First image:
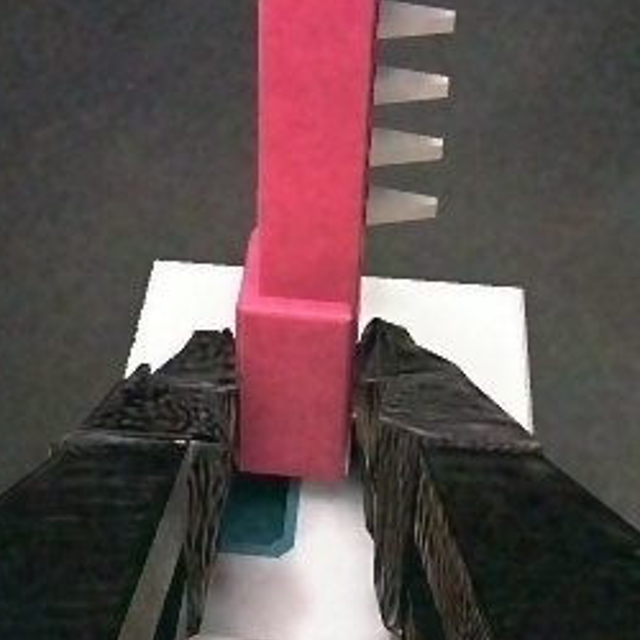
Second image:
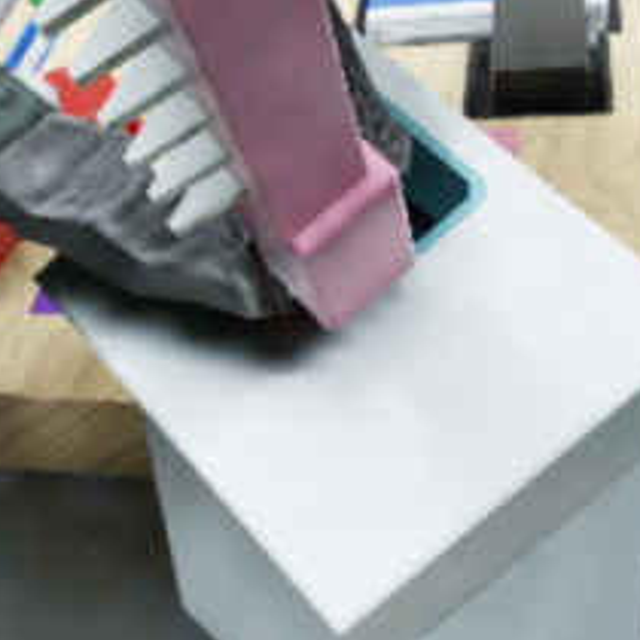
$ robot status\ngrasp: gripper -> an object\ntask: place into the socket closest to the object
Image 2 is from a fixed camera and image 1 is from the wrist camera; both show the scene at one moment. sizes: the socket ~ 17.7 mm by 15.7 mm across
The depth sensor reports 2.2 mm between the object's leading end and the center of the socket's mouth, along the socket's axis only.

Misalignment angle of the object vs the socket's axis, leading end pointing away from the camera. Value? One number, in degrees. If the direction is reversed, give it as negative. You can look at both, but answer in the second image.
1
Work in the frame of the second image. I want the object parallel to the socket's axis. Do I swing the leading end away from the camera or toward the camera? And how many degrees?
Toward, 1°
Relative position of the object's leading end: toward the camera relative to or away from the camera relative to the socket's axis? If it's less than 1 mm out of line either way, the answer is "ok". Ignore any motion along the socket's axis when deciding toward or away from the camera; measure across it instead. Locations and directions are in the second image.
Toward
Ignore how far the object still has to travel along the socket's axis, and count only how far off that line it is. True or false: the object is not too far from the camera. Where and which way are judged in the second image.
True
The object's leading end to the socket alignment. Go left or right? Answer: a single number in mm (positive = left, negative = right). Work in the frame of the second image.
-5.5
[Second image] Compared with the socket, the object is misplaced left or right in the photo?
Left
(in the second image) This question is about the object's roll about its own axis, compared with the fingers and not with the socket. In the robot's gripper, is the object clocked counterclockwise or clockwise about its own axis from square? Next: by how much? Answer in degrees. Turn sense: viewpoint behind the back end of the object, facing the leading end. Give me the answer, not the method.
Clockwise, 5°
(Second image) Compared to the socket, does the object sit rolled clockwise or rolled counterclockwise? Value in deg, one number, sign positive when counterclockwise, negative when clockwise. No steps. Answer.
-1
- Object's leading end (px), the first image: [297, 433]
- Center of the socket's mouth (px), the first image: [218, 473]
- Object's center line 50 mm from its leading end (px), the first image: [308, 47]
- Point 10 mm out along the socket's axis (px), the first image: [217, 409]
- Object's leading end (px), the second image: [333, 257]
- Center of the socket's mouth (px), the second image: [364, 187]
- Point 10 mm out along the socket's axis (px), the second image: [352, 149]
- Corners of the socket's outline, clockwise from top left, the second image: [258, 186], [363, 93], [478, 189], [365, 287]
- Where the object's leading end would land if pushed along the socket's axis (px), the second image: [336, 264]
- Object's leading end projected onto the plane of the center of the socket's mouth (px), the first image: [296, 447]
